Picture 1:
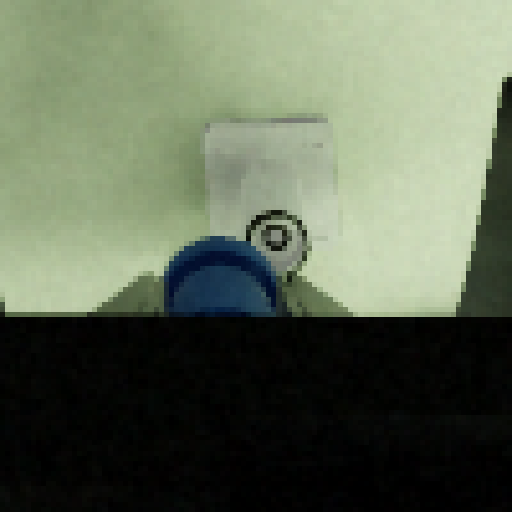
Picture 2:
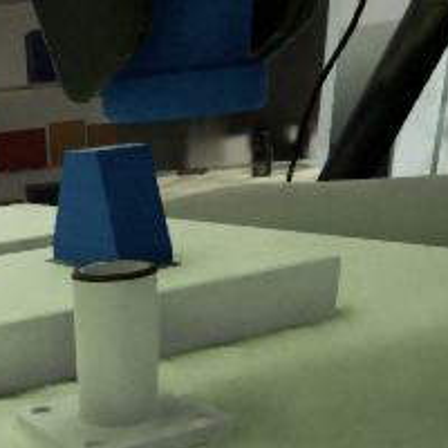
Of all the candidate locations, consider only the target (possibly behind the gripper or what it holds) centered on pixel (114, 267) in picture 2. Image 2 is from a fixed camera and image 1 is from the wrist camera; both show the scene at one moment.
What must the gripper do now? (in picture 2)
Move the held object 6.5 mm left and 3.2 mm toward the camera. Then guide it straight on.
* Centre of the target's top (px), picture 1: (277, 246)
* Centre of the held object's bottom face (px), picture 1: (220, 298)
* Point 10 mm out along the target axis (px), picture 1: (281, 290)
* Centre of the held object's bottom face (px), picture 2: (182, 114)
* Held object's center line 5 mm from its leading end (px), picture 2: (183, 50)
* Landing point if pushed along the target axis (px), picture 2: (181, 256)
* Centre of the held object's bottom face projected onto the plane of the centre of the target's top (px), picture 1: (219, 243)
